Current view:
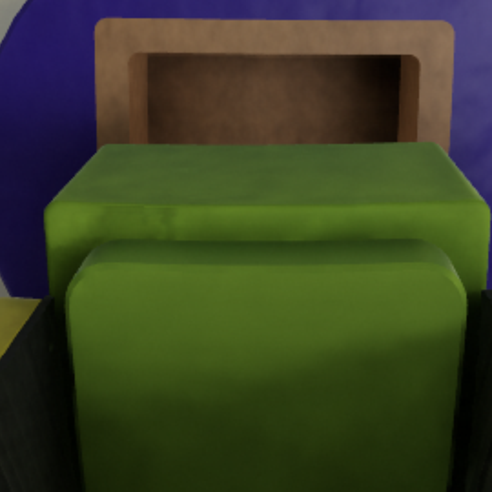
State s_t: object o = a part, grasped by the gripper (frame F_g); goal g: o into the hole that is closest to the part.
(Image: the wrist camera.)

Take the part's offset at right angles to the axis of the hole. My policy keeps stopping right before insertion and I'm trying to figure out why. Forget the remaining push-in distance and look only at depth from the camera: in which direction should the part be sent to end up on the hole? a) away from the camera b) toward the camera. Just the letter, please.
b
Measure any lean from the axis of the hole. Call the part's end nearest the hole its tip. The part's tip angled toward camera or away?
away
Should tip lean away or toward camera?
toward
